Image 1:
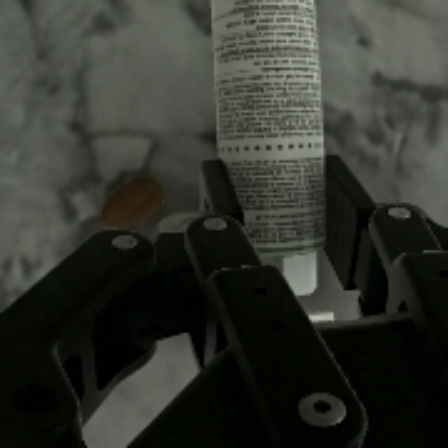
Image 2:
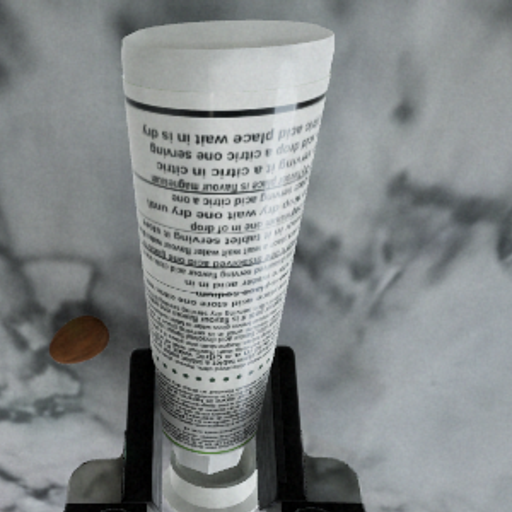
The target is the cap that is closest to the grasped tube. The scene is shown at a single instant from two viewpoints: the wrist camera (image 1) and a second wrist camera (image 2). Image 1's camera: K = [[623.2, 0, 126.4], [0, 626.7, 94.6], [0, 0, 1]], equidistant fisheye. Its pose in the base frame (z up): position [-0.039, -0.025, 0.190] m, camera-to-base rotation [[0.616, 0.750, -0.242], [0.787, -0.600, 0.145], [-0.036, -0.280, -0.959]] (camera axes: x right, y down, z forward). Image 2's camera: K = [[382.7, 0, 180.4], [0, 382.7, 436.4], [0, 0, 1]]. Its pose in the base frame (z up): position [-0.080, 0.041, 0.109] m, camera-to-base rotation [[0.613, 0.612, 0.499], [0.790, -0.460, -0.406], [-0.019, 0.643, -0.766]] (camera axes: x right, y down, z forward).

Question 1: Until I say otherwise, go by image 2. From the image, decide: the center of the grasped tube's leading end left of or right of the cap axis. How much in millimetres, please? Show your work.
Leading end at [207, 442], cap at [213, 457]
Gap along the axis ≈ 7.7 mm
Pushed straight in, it lands at [207, 461]
Its miss has a component of 6.0 px left
Scale that way ≈ 3.09 px/mm
Offset = 6.0 / 3.09 = 1.9 mm
Final answer: 1.9 mm left
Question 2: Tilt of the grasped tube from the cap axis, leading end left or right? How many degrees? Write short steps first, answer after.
Leading end at [207, 442]
50 mm back along its center line: [214, 294]
If it were straight, that would be at [211, 273]
The difference has a component of 3.8 px right
At about 4.56 px/mm, that's 3.8 / 4.56 = 0.8 mm
Its tail end leans asin(0.8 / 50) = 1° that way, so its leading end points left
Final answer: 1° left
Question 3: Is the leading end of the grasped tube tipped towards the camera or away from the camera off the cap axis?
Away
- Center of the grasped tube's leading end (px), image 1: [274, 289]
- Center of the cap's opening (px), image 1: [282, 316]
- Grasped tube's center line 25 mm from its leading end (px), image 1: [273, 198]
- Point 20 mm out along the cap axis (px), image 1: [277, 245]
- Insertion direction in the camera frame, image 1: [0.03, 0.95, -0.32]
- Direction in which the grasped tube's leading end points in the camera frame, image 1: [0.03, 0.99, -0.09]
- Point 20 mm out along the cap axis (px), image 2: [215, 406]
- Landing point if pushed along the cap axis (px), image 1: [276, 317]
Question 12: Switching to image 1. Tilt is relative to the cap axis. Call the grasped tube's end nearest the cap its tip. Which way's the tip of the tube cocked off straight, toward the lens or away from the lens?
Away
